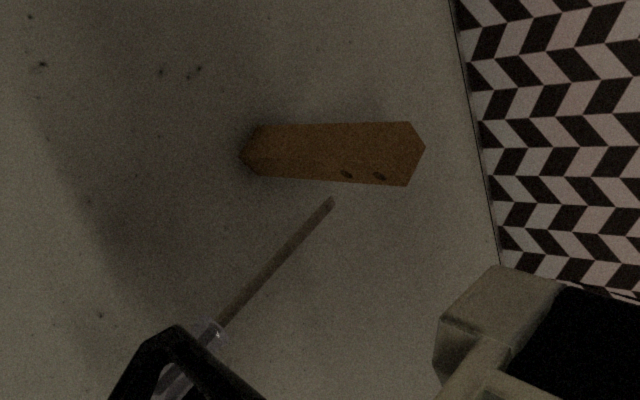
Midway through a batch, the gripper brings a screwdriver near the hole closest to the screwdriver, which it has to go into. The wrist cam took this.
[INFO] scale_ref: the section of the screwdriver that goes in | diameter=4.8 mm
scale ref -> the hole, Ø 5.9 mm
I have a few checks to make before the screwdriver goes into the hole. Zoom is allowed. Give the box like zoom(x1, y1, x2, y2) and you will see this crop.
zoom(250, 120, 390, 260)
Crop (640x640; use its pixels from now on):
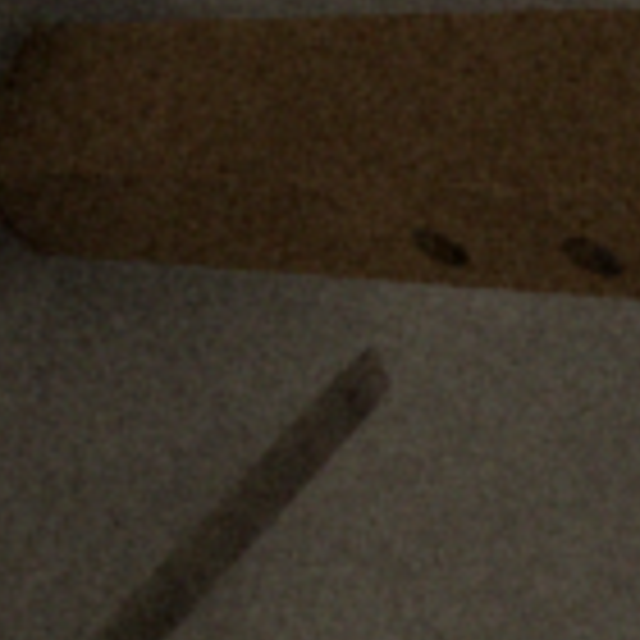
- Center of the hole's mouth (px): x=439, y=248
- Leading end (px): x=380, y=365
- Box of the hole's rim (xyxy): [411, 228, 468, 267]
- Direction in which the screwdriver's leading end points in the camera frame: [0.59, -0.62, 0.52]
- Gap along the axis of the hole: 13.0 mm
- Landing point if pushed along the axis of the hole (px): x=443, y=250

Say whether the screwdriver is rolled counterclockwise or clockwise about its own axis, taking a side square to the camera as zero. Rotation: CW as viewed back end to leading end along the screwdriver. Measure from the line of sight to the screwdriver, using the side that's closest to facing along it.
Clockwise

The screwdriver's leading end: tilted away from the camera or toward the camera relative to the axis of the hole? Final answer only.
Away

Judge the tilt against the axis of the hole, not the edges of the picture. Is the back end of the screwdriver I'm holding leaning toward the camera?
Yes.

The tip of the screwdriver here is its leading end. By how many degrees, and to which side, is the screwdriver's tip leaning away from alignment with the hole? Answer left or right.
12 degrees, right

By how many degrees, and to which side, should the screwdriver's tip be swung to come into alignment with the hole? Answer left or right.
12 degrees, left
